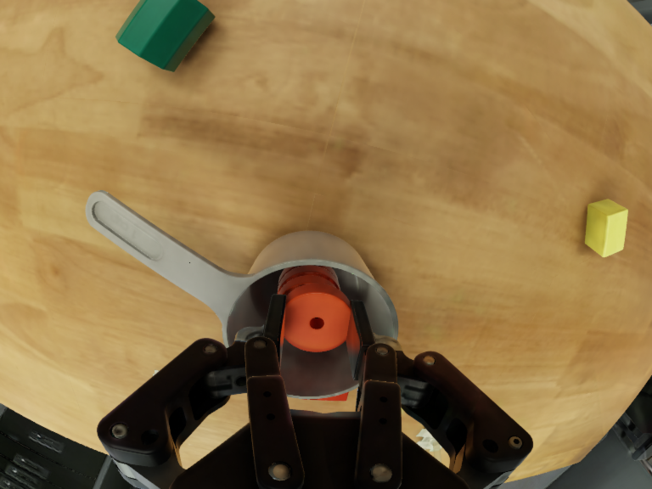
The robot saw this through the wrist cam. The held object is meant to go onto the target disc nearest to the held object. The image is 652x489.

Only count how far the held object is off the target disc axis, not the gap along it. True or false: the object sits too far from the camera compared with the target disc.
False

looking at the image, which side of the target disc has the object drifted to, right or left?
right
